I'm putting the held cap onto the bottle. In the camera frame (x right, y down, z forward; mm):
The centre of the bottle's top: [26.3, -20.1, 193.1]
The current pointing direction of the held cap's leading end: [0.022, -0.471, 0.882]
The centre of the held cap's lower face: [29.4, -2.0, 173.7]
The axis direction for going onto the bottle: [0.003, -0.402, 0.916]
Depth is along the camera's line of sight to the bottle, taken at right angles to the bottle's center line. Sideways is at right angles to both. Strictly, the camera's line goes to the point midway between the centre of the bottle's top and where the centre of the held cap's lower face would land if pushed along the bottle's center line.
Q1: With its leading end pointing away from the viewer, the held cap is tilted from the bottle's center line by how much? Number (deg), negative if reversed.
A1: -4
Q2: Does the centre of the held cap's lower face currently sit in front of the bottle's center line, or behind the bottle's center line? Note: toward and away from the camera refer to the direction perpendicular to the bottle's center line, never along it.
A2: Behind
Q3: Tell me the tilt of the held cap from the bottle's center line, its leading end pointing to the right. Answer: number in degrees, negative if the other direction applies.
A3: +3
